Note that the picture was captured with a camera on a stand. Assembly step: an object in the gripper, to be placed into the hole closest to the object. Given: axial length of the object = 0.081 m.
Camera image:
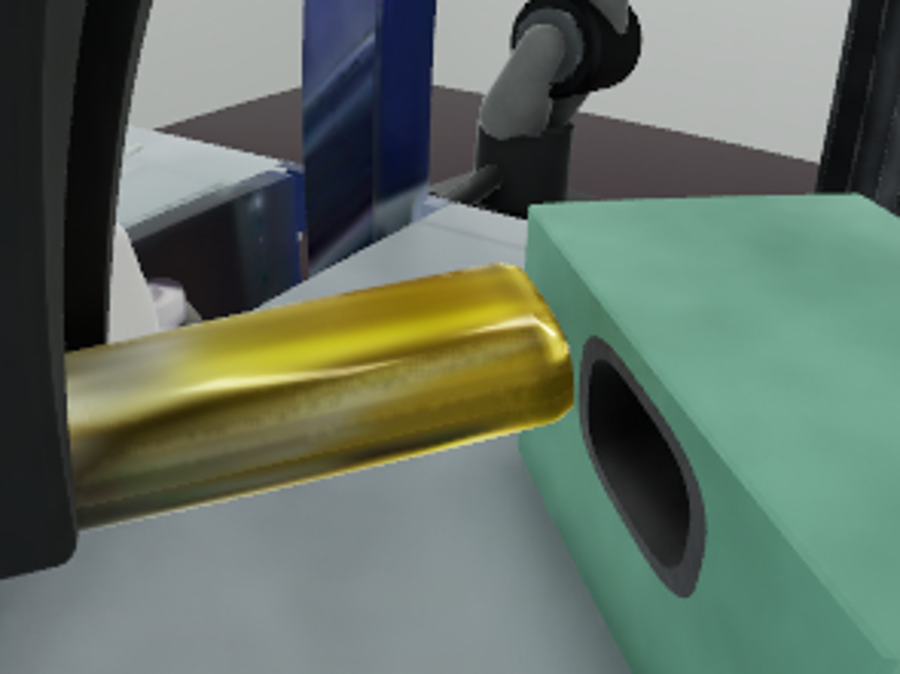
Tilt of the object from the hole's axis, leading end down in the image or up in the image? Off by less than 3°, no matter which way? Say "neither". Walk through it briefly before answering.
Leading end at (546, 332)
30 mm back along its center line: (246, 398)
If it were straight, that would be at (239, 366)
The difference has a component of 30.8 px down in the image
At about 10.96 px/mm, that's 30.8 / 10.96 = 2.8 mm
Its tail end leans asin(2.8 / 30) = 5° that way, so its leading end points up in the image
Final answer: up
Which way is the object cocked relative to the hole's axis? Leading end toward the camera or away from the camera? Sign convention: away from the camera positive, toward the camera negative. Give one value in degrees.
-3
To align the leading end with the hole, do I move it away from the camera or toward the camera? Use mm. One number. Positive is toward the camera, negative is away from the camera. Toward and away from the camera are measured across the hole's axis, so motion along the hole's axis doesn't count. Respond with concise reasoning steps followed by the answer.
Leading end at (546, 332), hole at (631, 459)
Gap along the axis ≈ 6.8 mm
Pushed straight in, it lands at (610, 325)
Its miss has a component of 1.7 px away from the camera
Scale that way ≈ 3.61 px/mm
Offset = 1.7 / 3.61 = 0.5 mm
Final answer: +0.5
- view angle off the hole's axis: 69°
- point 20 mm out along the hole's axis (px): (436, 492)
